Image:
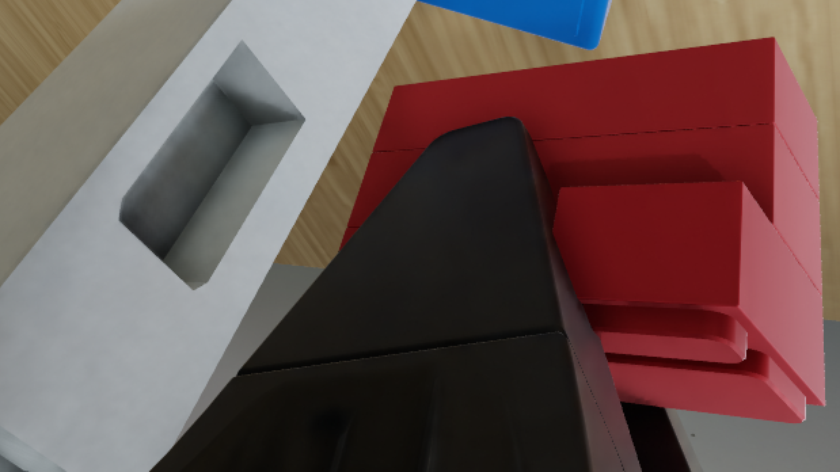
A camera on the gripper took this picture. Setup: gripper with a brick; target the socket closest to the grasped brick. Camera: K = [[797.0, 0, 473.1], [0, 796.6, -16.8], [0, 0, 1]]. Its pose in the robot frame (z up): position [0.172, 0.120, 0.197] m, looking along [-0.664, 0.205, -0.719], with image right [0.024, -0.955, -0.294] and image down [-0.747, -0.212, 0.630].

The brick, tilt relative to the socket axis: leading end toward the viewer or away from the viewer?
Away
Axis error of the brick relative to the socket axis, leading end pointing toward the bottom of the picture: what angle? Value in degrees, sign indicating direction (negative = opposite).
-1
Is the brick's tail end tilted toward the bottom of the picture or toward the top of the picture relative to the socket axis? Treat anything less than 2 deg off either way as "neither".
neither
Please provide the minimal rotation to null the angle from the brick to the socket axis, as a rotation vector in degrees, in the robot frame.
[2, 1, -1]
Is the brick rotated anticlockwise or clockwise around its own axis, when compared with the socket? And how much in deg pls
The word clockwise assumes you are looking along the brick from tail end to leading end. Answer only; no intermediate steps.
12 deg anticlockwise
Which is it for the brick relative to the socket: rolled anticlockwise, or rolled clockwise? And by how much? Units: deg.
12 deg anticlockwise
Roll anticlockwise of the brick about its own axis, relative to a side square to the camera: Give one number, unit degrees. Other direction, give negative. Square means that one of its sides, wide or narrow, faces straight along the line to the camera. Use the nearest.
-25
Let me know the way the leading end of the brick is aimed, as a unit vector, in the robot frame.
[-0.51, 0.86, -0.04]
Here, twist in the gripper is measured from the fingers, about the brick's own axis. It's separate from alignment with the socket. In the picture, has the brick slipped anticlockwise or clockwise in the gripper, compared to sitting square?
anticlockwise
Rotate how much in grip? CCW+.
-12°
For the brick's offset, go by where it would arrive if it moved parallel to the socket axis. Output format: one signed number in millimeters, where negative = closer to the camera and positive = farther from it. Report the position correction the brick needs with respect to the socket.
4
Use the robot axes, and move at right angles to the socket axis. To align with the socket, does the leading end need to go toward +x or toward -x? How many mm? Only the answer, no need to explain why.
3 mm +x
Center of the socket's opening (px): [222, 159]
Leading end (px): [395, 224]
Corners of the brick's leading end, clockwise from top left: [393, 85], [458, 145], [396, 377], [310, 330]
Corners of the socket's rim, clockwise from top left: [241, 39], [306, 119], [199, 296], [110, 213]
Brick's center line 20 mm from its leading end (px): [535, 223]
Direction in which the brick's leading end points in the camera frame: [-0.82, 0.17, 0.54]
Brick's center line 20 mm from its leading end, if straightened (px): [538, 220]
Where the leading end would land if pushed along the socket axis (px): [202, 231]
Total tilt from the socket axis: 3 deg
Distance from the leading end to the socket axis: 11 mm
